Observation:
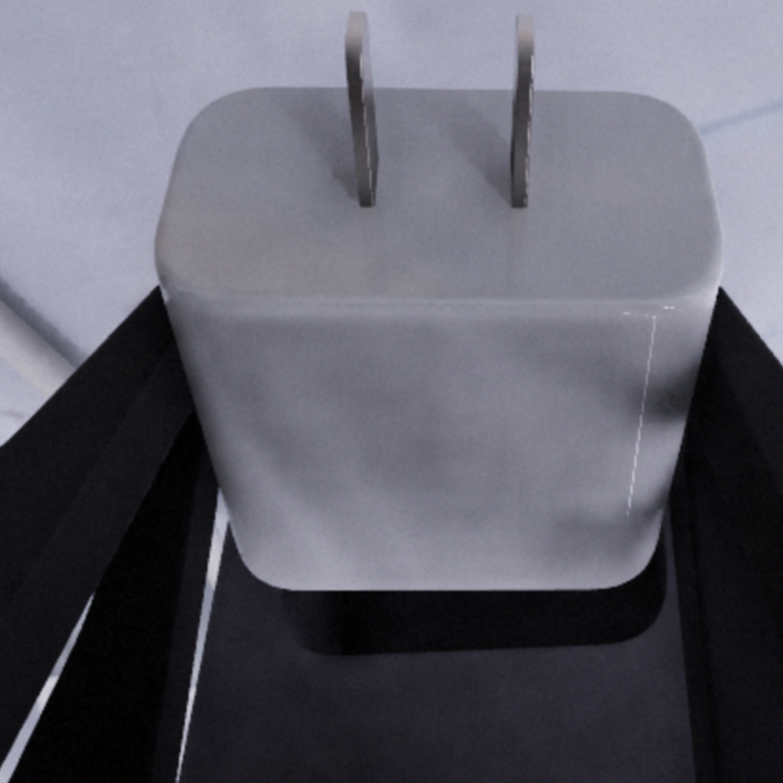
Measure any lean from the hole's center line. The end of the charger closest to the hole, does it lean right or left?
It leans left.
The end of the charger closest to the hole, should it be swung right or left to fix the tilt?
It should be swung right.
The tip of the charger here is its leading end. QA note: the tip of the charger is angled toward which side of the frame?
Left
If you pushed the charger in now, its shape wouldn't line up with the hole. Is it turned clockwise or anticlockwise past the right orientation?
It's turned anticlockwise past it.
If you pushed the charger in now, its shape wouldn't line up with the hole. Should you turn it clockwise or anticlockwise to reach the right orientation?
Turn it clockwise.
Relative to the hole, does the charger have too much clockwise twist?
No.
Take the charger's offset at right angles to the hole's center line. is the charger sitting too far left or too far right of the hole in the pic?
too far left
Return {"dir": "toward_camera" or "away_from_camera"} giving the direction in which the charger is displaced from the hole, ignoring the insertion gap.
{"dir": "toward_camera"}
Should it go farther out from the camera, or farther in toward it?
Farther out from the camera, 4.8 mm.
